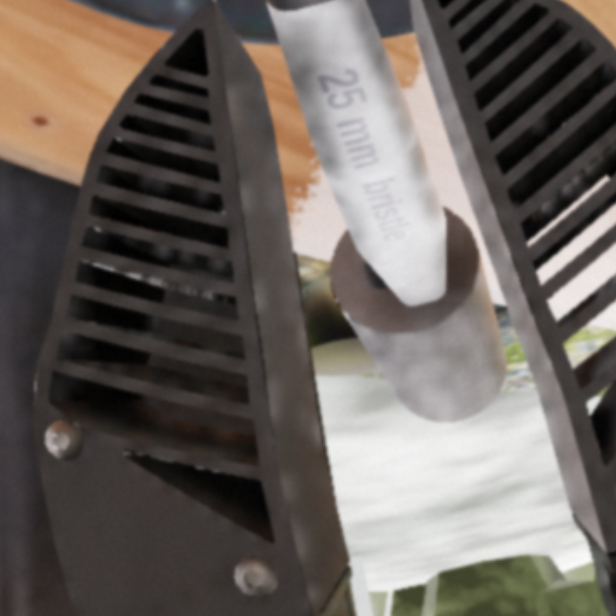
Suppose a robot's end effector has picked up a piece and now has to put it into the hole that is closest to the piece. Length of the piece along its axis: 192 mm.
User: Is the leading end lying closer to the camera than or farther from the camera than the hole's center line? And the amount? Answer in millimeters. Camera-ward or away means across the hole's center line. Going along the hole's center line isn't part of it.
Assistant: 8.4 mm closer

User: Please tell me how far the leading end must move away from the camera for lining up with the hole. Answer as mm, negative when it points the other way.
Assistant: 8.4
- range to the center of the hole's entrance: 18.1 cm

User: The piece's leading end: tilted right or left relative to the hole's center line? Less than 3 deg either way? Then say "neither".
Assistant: neither

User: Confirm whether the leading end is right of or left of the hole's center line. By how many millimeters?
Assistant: 1.5 mm right

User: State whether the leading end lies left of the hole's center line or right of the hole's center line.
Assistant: right
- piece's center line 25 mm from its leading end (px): [403, 239]

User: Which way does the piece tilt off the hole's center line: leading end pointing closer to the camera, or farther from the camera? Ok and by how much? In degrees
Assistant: 5 deg farther

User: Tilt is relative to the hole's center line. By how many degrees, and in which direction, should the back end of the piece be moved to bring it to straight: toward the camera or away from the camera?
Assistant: 5°, away from the camera
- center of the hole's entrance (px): [403, 264]
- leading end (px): [421, 288]
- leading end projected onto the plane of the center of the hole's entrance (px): [424, 295]
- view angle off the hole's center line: 28 deg
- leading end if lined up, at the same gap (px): [400, 256]
